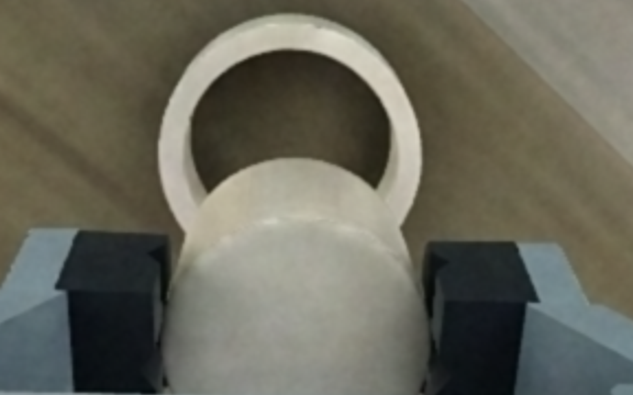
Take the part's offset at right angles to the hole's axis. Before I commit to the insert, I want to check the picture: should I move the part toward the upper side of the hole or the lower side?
Move it toward the upper side in the picture.
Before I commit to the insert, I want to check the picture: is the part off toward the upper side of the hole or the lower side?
It's off toward the lower side in the picture.
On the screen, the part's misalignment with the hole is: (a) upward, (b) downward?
(b) downward
